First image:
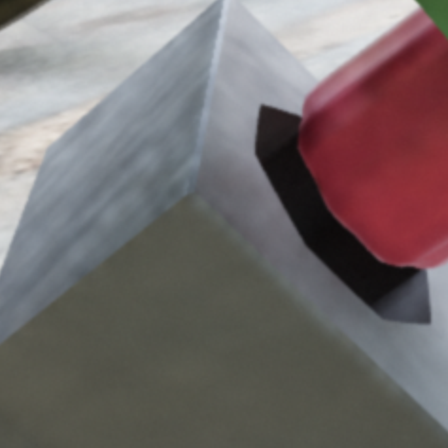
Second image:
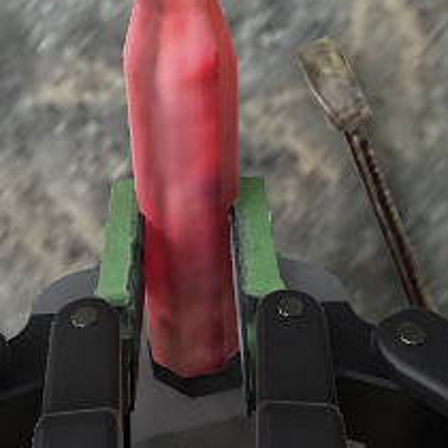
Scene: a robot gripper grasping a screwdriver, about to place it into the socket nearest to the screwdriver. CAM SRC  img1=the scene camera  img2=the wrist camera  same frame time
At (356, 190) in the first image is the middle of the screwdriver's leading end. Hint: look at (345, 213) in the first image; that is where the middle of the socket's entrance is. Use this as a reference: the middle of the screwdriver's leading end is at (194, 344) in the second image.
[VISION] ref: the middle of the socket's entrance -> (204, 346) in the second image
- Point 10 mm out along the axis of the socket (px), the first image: (416, 160)
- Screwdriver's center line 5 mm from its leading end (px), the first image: (391, 165)
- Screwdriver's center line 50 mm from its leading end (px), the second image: (184, 180)
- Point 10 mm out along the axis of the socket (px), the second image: (200, 318)
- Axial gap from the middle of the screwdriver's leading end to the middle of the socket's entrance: 2 mm
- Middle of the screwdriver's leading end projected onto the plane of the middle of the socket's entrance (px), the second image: (195, 349)
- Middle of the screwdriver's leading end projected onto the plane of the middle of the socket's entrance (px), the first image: (342, 200)

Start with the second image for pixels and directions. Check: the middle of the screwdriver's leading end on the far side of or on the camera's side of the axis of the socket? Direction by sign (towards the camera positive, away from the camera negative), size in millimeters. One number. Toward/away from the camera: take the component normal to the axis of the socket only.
1

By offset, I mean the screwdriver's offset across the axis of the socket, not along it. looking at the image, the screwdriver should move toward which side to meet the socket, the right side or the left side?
the right side

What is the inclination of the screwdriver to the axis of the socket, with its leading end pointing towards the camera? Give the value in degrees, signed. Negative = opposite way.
1
